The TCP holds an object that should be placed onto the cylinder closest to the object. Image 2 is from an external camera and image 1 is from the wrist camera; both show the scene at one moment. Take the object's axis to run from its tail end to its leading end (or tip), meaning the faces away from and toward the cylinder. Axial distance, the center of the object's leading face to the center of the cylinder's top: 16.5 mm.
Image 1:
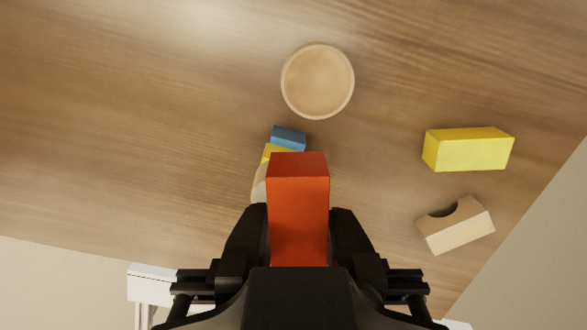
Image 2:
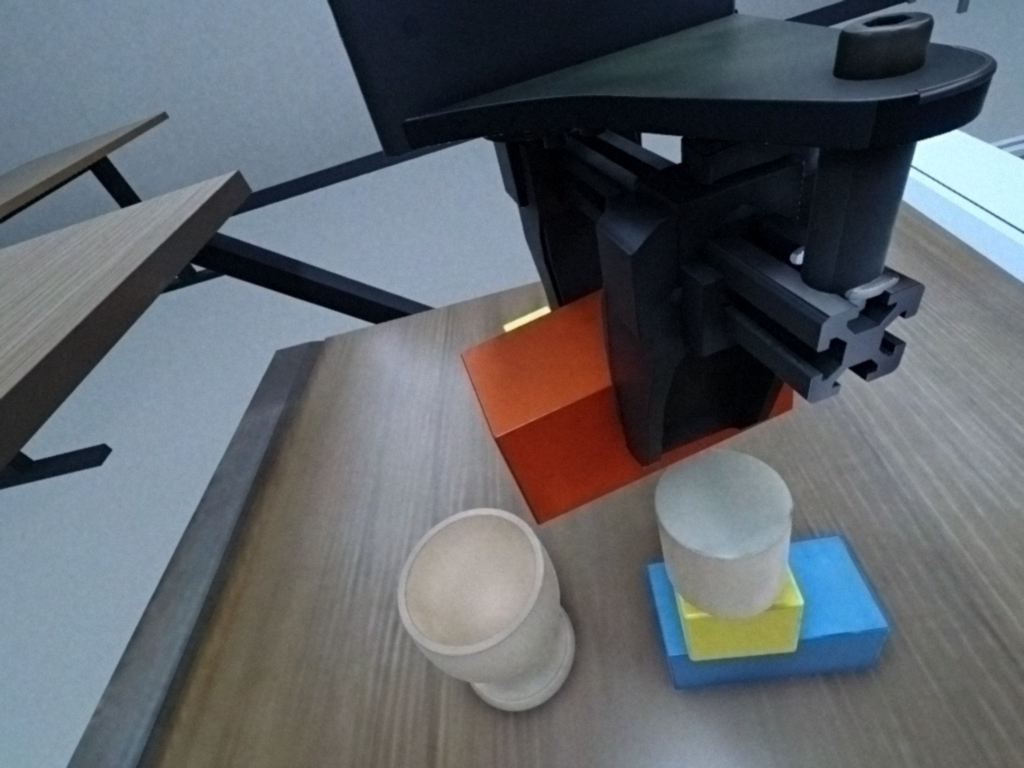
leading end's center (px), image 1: (298, 199)
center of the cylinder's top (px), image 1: (272, 199)
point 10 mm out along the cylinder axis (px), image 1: (271, 208)
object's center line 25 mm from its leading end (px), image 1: (298, 226)
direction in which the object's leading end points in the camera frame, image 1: [0.00, -0.42, 0.91]
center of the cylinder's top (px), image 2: (720, 498)
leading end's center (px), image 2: (635, 423)
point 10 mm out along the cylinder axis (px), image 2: (719, 472)
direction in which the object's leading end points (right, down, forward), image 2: [0.30, 0.71, 0.64]
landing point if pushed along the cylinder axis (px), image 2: (643, 466)
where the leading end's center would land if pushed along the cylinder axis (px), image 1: (298, 185)
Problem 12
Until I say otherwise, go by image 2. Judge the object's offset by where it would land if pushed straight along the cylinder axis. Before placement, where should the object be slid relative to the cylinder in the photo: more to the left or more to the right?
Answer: It should be slid more to the right.
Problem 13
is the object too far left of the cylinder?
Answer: yes
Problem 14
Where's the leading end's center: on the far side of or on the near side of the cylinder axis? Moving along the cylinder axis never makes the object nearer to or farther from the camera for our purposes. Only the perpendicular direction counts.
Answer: far side
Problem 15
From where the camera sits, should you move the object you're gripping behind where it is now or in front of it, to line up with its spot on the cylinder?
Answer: In front
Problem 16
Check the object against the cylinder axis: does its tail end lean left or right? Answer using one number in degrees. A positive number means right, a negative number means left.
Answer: -1
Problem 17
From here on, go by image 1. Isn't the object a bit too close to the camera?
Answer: Yes
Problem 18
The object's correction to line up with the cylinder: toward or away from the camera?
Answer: Away
